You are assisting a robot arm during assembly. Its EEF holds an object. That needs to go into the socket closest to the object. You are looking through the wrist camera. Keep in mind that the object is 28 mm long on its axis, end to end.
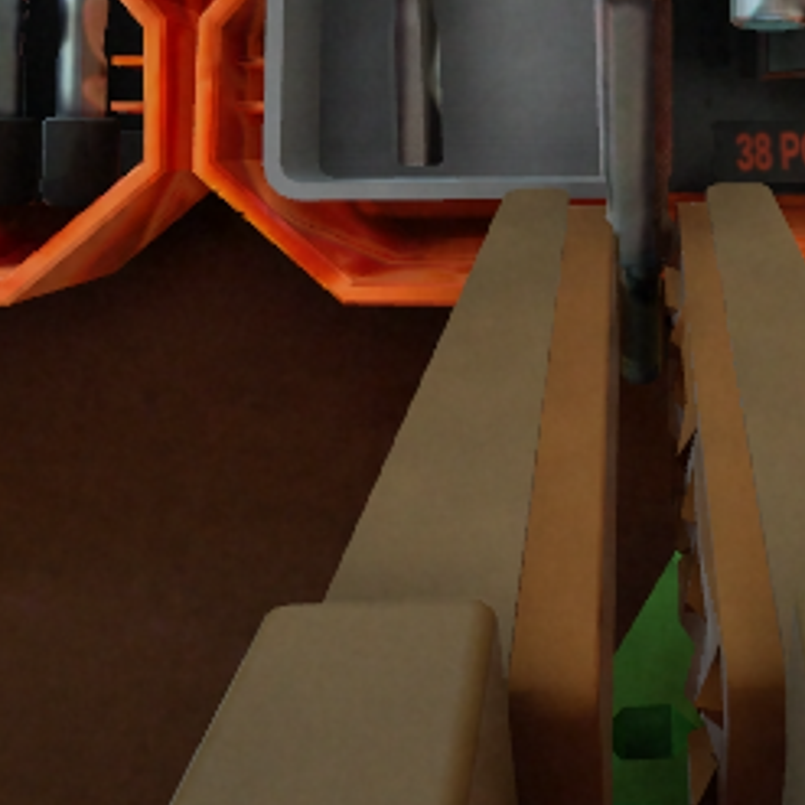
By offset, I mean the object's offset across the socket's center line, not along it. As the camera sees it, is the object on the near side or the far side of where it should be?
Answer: the far side

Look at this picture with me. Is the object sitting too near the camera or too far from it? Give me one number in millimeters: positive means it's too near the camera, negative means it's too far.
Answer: -8.5 mm

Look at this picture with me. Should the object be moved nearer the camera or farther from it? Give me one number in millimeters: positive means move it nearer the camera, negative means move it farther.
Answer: +8.5 mm

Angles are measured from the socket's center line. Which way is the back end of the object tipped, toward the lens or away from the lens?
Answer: Toward the lens

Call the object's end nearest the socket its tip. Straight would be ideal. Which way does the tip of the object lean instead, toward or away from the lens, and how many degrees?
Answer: Away from the lens, 26.0°

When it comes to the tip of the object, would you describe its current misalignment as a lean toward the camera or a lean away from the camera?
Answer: Away
